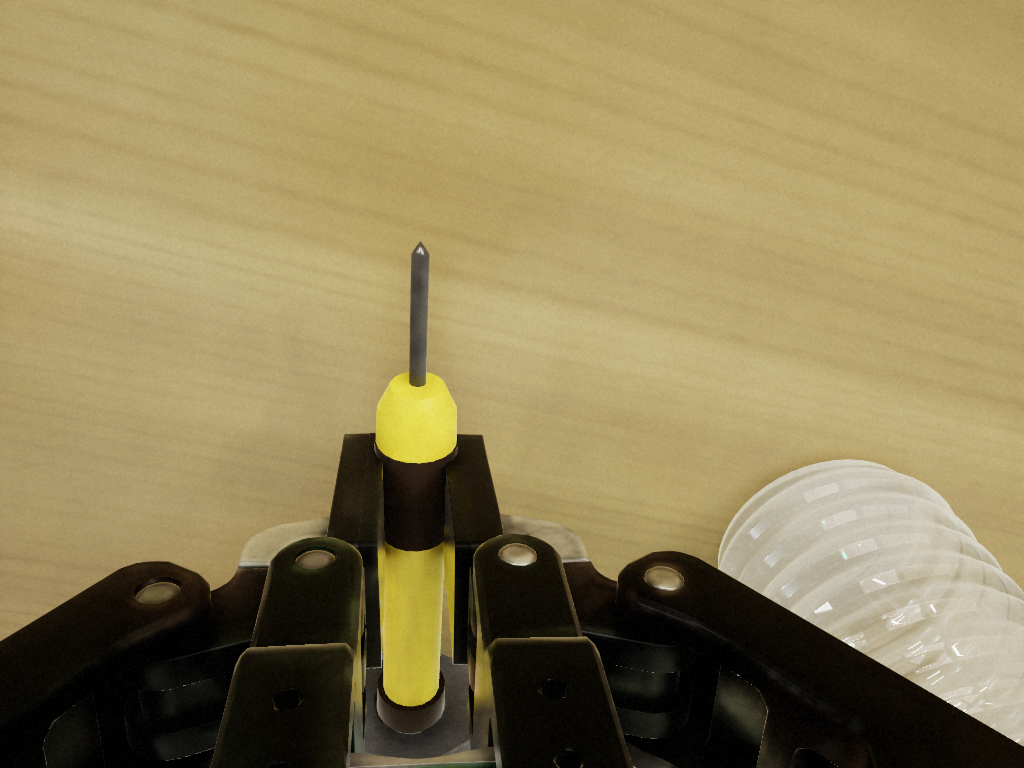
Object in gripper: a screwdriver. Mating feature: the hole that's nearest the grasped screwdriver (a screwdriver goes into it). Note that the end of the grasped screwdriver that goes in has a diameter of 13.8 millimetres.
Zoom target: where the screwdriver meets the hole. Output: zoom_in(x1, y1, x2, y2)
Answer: zoom_in(230, 428, 570, 768)
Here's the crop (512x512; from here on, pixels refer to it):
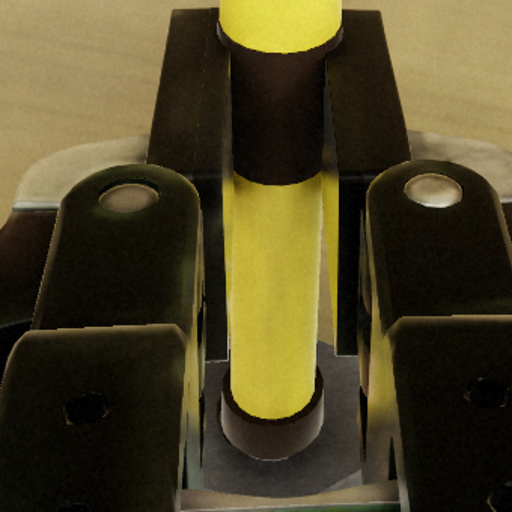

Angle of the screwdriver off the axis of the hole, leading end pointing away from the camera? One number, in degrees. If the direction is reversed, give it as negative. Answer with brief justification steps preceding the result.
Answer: If it were straight, the screwdriver would be seen about 40° from end-on
It's seen about 39° from end-on
Its tail end leans 40 - 39 = 1° nearer to the camera, so its leading end points further from the camera
So: 1

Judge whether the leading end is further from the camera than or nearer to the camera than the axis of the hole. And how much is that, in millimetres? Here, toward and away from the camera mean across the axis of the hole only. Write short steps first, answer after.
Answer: Leading end at [272, 430], hole at [271, 411]
Gap along the axis ≈ 2.1 mm
Pushed straight in, it lands at [271, 440]
Its miss has a component of 29.1 px nearer to the camera
Scale that way ≈ 5.85 px/mm
Offset = 29.1 / 5.85 = 5.0 mm
So: 5.0 mm nearer

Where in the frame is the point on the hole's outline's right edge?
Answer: [326, 411]

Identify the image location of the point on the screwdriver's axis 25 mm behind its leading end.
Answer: [274, 300]

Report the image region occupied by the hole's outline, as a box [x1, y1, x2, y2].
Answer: [216, 369, 325, 457]

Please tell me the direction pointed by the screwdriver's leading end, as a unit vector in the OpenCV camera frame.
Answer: [-0.07, 0.86, 0.51]

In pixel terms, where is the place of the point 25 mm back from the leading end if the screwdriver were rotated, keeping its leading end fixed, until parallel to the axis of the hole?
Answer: [277, 298]
